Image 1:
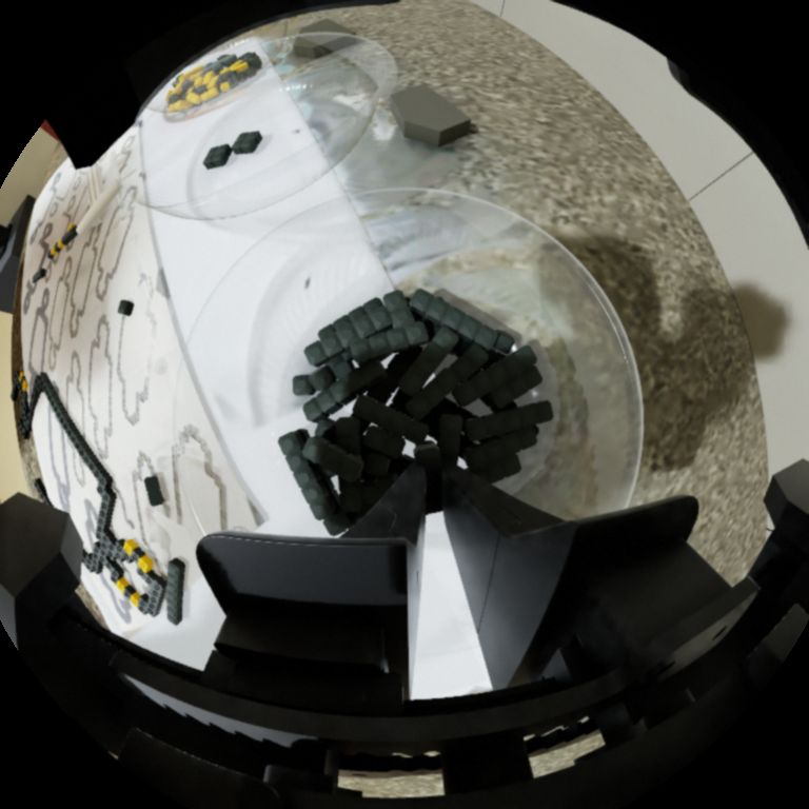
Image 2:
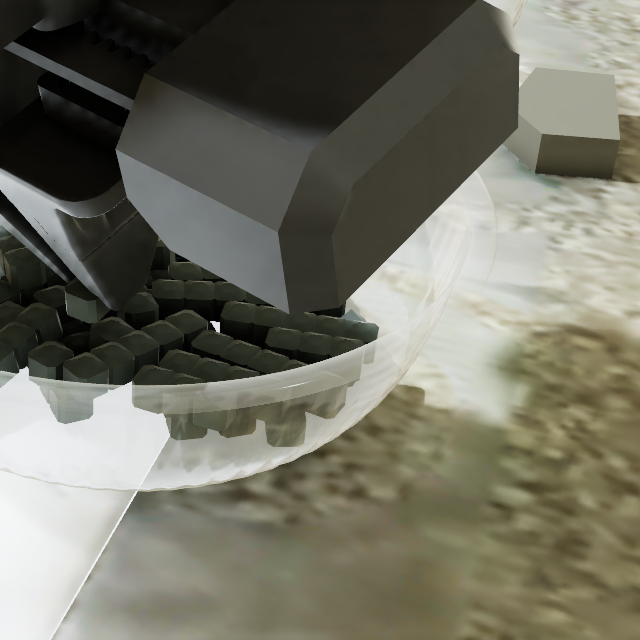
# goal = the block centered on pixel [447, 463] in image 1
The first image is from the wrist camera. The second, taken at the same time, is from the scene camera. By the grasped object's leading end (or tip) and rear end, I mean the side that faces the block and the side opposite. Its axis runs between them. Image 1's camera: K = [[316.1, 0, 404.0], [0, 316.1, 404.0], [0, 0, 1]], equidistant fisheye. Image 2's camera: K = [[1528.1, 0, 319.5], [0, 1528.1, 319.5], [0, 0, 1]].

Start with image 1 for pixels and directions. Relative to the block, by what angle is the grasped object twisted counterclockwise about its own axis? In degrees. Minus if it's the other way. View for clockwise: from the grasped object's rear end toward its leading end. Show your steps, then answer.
Across its leading end, its midline runs from (418, 478) to (442, 473)
Matched to the block, that would run from (418, 474) to (442, 476)
So it's rolled about 18° counterclockwise
Final answer: 18
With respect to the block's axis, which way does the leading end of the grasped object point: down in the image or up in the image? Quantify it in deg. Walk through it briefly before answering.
Leading end at (430, 475)
10 mm back along its center line: (433, 485)
If it were straight, that would be at (432, 482)
The difference has a component of 3.1 px down in the image
At about 3.01 px/mm, that's 3.1 / 3.01 = 1.0 mm
Its rear end leans asin(1.0 / 10) = 6° that way, so its leading end points up in the image
Final answer: Up, 6°
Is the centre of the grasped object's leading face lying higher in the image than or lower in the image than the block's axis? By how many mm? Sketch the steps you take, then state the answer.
Leading end at (430, 475), block at (447, 463)
Gap along the axis ≈ 10.9 mm
Pushed straight on, it lands at (428, 469)
Its miss has a component of 6.2 px down in the image
Scale that way ≈ 2.54 px/mm
Offset = 6.2 / 2.54 = 2.4 mm
Final answer: Lower, 2.4 mm
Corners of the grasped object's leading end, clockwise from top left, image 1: (412, 446), (436, 441), (447, 502), (424, 507)
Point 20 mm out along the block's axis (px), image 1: (455, 473)
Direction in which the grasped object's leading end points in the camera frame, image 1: [-0.03, -0.09, 1.00]
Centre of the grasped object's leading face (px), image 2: (107, 291)
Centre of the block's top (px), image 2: (137, 339)
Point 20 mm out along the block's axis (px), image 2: (139, 266)
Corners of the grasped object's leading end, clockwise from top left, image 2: (62, 313), (121, 259), (151, 271), (93, 325)
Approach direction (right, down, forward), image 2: [-0.08, 0.83, 0.55]
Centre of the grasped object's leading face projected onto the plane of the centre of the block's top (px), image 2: (107, 330)
